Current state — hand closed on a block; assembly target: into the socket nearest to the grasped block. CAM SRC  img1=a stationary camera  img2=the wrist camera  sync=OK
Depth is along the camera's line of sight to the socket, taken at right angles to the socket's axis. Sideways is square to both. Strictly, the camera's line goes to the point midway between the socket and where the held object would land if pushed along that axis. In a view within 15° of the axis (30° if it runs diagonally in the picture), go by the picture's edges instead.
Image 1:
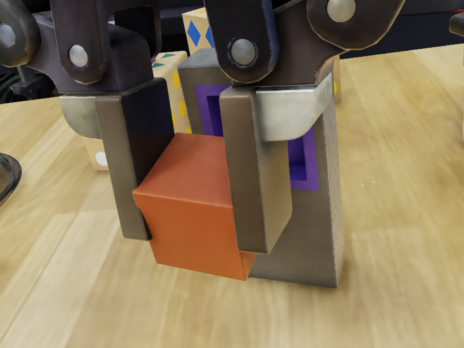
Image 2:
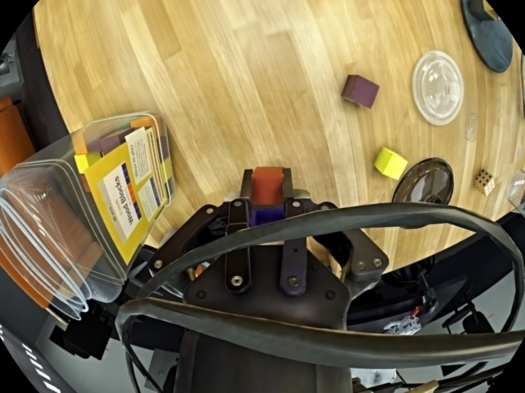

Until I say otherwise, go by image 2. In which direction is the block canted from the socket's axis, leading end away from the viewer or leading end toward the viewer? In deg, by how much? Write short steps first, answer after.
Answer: Leading end at (269, 198)
20 mm back along its center line: (269, 176)
If it were straight, that would be at (268, 178)
The difference has a component of 1.5 px away from the viewer
At about 0.55 px/mm, that's 1.5 / 0.55 = 2.7 mm
Its tail end leans asin(2.7 / 20) = 8° that way, so its leading end points toward the viewer
Answer: toward, 8°

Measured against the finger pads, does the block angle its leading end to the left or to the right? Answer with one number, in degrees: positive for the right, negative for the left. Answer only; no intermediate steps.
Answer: 0

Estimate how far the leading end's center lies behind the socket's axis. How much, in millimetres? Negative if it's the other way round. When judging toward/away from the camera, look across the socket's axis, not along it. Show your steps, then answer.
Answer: Image 2: leading end at (269, 198), socket at (270, 219)
Image 1: leading end at (226, 173), socket at (257, 138)
Let g be the gap along the axis, d the offset away from image 2's camera, and s the offset to the right in image 2
s ≈ 0.0 mm
In image 2 it looks 18.6 mm out along the axis: 0.78 g + 0.63 d = 18.6
In image 1 it looks -1.6 mm across the axis (right is positive): 0.64 d - 0.77 s = -1.6
Solving: g = 25.9 mm, d = -2.5 mm
Answer: -2.5

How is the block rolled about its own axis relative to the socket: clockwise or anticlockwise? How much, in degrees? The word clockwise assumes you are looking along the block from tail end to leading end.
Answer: clockwise, 5°

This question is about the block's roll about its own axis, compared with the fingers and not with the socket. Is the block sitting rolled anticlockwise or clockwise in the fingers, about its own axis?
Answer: clockwise

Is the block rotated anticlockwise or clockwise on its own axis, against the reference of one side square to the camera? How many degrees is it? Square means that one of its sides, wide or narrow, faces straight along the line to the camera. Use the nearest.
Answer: clockwise, 6°
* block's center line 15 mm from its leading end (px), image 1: (206, 210)
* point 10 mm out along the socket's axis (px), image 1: (246, 153)
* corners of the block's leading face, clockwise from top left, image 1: (175, 131), (266, 140), (273, 213), (192, 201)
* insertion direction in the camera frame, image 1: [0.35, -0.51, 0.78]
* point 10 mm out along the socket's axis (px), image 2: (270, 211)
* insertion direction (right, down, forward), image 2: [0.06, 0.84, 0.54]
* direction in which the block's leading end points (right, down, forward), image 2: [0.04, 0.91, 0.41]
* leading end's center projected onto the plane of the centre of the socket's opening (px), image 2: (270, 221)
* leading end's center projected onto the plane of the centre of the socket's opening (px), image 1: (255, 131)

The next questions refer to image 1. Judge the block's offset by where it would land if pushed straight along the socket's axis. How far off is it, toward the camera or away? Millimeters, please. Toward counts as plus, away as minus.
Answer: +2.0 mm

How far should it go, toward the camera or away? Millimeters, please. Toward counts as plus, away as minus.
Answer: -2.0 mm

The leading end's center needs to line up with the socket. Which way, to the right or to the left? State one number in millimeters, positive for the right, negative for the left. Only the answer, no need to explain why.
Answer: 1.7

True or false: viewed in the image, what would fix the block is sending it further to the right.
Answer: True
